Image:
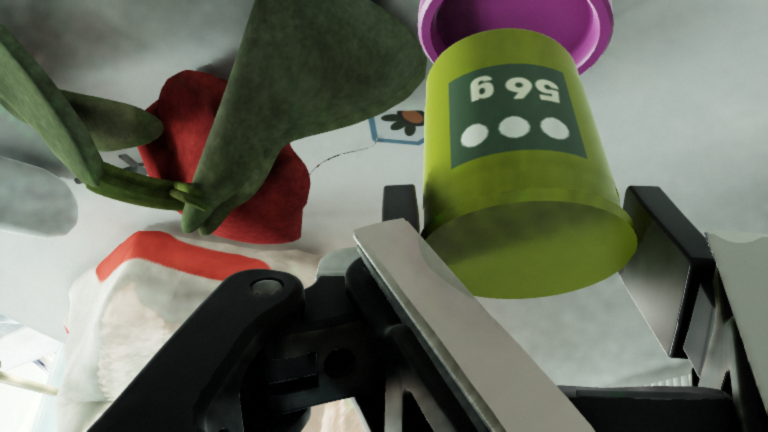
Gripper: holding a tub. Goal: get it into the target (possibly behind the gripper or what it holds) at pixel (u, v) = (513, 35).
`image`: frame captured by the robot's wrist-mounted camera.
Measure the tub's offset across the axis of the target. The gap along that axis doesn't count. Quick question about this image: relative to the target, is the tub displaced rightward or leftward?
It's displaced leftward.
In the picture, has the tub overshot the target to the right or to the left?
It has overshot to the left.
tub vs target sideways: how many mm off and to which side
2.9 mm, left
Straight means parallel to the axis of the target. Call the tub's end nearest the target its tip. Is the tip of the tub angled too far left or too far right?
Too far left
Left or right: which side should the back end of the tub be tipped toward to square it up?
Left
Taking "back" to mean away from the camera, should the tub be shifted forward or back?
back
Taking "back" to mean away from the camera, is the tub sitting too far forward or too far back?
too far forward
